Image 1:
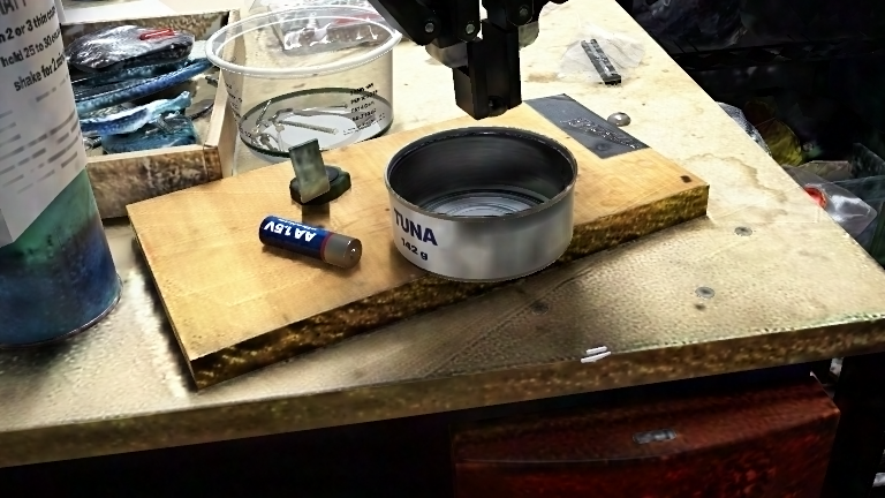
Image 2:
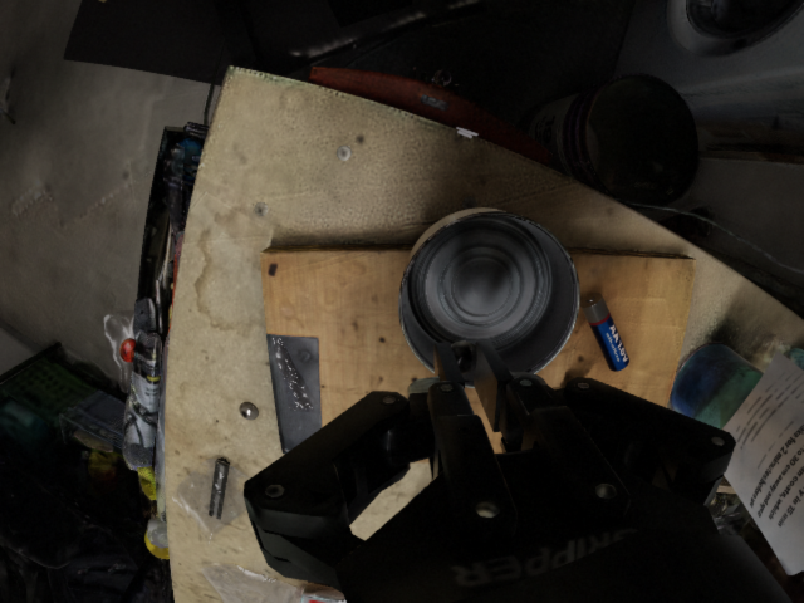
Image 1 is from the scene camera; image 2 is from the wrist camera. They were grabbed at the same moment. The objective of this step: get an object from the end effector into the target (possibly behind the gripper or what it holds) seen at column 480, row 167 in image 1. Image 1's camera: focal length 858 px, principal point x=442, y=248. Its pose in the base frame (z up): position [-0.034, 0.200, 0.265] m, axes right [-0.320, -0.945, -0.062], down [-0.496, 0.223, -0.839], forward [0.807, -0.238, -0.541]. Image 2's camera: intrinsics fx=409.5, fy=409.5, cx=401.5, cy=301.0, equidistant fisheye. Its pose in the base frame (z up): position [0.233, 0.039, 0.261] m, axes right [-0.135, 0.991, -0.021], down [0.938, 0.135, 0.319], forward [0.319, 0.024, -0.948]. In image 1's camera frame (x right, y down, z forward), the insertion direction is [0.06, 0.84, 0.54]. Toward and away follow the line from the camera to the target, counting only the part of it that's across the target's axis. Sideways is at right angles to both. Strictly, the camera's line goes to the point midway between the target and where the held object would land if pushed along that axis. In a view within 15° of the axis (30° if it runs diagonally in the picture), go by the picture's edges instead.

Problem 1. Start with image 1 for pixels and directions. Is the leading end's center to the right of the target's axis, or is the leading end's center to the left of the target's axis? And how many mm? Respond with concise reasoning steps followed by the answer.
Leading end at x=491, y=109, target at x=480, y=167
Gap along the axis ≈ 18.2 mm
Pushed straight in, it lands at x=492, y=145
Its miss has a component of 12.9 px to the right
Scale that way ≈ 2.19 px/mm
Offset = 12.9 / 2.19 = 5.9 mm
So: Right, 5.9 mm
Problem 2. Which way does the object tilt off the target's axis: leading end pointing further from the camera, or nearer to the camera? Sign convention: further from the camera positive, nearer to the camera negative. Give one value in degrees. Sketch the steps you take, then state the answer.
If it were straight, the object would be seen about 66° from end-on
It's seen about 61° from end-on
Its back end leans 66 - 61 = 5° nearer to the camera, so its leading end points further from the camera
So: 5
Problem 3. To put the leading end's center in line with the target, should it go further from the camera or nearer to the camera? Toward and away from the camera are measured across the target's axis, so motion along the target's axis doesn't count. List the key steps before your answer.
Image 1: leading end at x=491, y=109, target at x=480, y=167
Image 2: leading end at x=461, y=356, target at x=492, y=306
Let g be the gap along the axis, d the offset away from image 1's camera, and s the offset to the right in image 1
s ≈ 5.9 mm
In image 1 it looks 26.2 mm out along the axis: 0.89 g + 0.46 d = 26.2
In image 2 it looks -21.9 mm across the axis (right is positive): -0.87 d - 0.5 s = -21.9
Solving: g = 18.2 mm, d = 21.8 mm
So: Nearer
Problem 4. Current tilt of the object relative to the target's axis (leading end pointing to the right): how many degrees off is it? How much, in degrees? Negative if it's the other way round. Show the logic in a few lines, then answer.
Leading end at x=491, y=109
10 mm back along its center line: x=490, y=89
If it were straight, that would be at x=490, y=89
The difference has a component of 0.3 px to the left
At about 2.23 px/mm, that's 0.3 / 2.23 = 0.1 mm
Its back end leans asin(0.1 / 10) = 1° that way, so its leading end points to the right
So: 1
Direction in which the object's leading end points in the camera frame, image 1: [0.08, 0.79, 0.61]
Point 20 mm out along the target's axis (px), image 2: x=501, y=322
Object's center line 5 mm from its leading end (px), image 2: x=464, y=361
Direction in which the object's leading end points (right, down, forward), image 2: [-0.03, -0.25, 0.97]
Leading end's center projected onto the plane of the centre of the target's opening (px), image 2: x=457, y=339
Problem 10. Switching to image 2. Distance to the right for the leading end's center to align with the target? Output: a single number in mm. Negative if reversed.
20.8
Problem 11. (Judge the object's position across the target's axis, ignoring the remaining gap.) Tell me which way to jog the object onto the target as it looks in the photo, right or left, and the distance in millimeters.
Right, 20.8 millimeters
